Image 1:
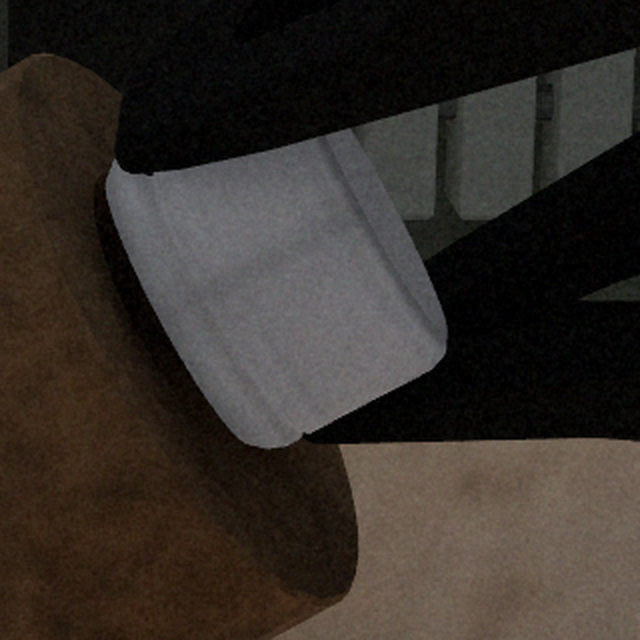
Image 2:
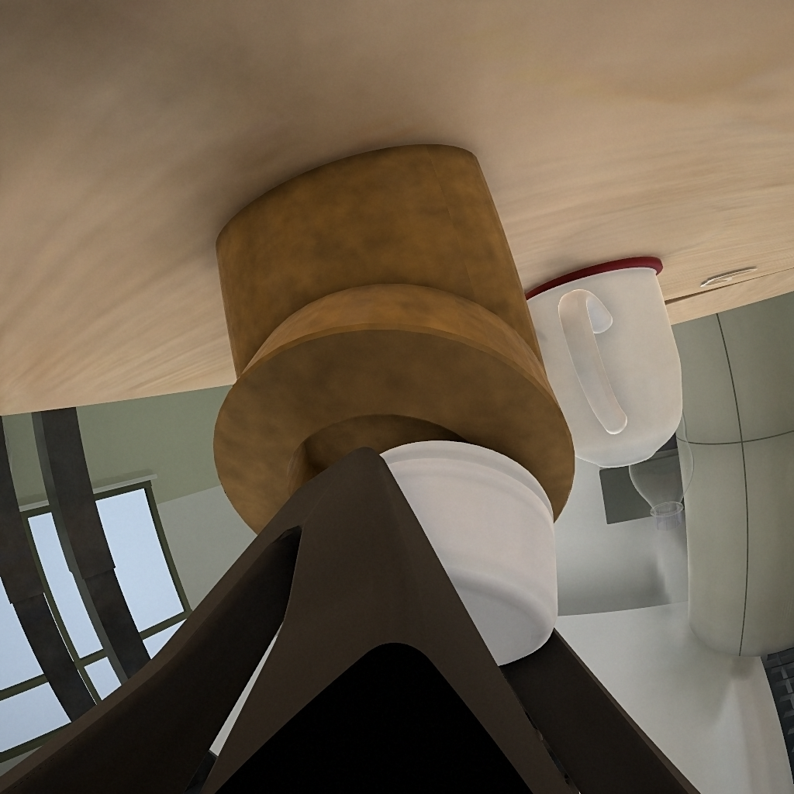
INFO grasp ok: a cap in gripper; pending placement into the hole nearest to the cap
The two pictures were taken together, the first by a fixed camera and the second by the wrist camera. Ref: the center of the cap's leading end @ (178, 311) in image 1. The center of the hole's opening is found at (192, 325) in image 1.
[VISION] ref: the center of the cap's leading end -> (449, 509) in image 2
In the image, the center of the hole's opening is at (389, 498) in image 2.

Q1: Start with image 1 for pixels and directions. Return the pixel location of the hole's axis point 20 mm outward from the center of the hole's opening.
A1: (364, 227)
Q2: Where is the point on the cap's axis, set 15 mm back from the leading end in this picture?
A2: (315, 238)
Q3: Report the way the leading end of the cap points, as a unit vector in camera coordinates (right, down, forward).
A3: [-0.87, 0.46, 0.15]
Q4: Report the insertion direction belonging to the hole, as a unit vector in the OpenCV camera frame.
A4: [-0.84, 0.46, 0.30]
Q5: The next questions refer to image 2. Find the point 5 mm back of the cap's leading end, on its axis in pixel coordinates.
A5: (445, 534)
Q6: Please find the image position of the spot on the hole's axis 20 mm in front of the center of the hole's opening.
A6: (377, 607)
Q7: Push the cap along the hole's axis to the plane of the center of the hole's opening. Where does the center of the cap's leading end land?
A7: (449, 499)
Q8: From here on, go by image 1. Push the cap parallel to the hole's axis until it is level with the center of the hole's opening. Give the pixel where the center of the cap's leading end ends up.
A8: (158, 323)
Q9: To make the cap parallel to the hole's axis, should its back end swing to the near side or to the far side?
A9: Near side
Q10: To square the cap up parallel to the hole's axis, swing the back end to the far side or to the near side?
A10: Near side
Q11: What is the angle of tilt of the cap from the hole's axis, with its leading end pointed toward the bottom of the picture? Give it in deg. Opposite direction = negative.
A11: -1
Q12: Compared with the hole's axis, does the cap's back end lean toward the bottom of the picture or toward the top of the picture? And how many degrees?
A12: 1 degree down
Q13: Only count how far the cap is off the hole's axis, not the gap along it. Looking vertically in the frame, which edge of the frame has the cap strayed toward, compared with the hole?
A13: The top edge
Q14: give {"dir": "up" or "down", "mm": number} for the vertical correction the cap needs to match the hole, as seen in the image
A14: {"dir": "down", "mm": 1.8}
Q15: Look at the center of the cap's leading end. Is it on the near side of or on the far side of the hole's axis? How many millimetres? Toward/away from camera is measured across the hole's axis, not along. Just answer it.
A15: 9.7 mm to the near side
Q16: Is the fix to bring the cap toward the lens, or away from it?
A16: Away from the lens, 9.7 mm.
